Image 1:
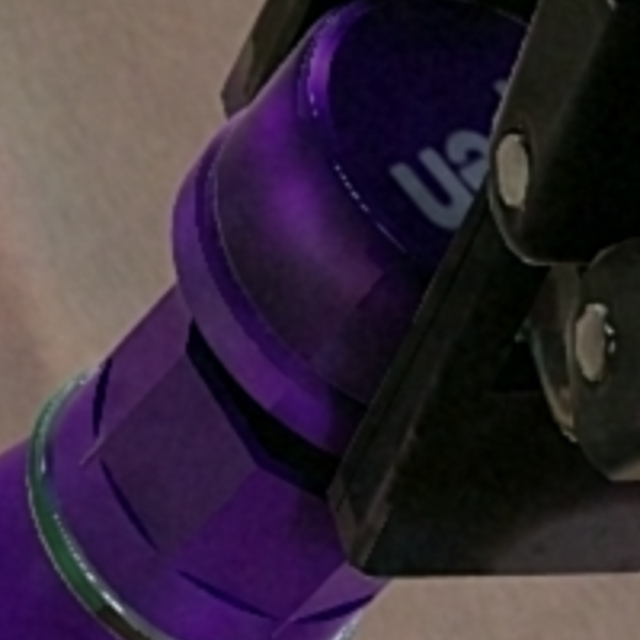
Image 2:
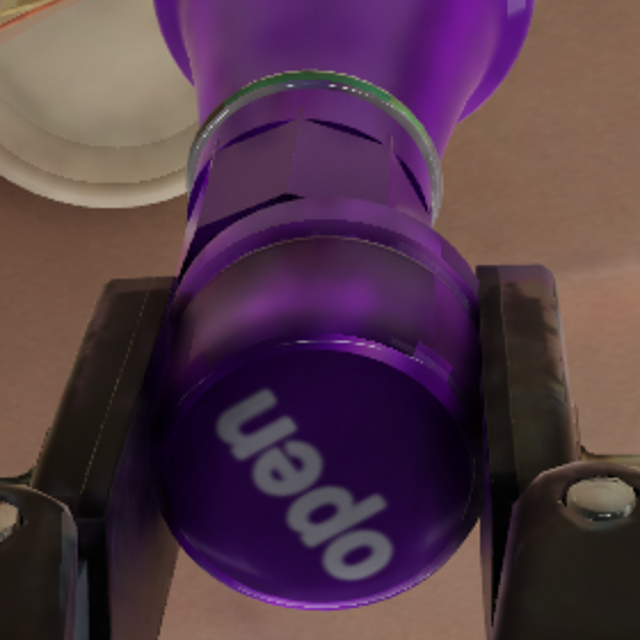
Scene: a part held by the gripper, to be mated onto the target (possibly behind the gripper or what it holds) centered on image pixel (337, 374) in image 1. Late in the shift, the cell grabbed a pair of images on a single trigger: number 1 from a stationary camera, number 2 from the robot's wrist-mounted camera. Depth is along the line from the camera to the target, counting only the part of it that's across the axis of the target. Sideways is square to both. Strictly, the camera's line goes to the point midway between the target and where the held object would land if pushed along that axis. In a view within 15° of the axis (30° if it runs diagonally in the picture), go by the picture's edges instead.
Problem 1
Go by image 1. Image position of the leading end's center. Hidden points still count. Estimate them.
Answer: (365, 300)

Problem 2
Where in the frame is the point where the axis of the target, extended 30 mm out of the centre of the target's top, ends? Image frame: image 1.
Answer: (578, 120)

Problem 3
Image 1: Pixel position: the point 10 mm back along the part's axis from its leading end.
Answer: (438, 212)

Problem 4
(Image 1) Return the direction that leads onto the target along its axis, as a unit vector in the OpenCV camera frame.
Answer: [-0.52, 0.55, 0.66]

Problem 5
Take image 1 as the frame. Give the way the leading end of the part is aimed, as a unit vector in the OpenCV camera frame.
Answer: [-0.48, 0.57, 0.67]

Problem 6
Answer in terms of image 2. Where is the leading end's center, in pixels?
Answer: (330, 339)

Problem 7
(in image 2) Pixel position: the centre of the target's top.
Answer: (297, 304)

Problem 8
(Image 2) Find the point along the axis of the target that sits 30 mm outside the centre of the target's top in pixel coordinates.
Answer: (259, 569)

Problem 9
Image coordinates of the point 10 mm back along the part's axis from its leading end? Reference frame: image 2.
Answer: (324, 416)

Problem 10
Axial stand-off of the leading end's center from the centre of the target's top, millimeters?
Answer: 4.0 mm

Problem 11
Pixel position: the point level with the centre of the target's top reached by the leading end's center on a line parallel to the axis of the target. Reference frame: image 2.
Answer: (334, 309)

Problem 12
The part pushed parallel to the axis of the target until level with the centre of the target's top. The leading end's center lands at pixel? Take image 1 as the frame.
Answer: (334, 333)

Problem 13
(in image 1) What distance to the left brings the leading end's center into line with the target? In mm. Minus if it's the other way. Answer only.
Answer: -2.0

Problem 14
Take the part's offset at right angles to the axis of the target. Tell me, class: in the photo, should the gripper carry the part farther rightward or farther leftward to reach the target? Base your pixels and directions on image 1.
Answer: It should carry it farther rightward.

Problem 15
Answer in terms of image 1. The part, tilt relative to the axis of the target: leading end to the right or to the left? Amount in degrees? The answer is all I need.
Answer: 3° right

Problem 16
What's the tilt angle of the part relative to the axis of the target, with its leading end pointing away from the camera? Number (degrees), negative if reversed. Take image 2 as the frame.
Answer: 3
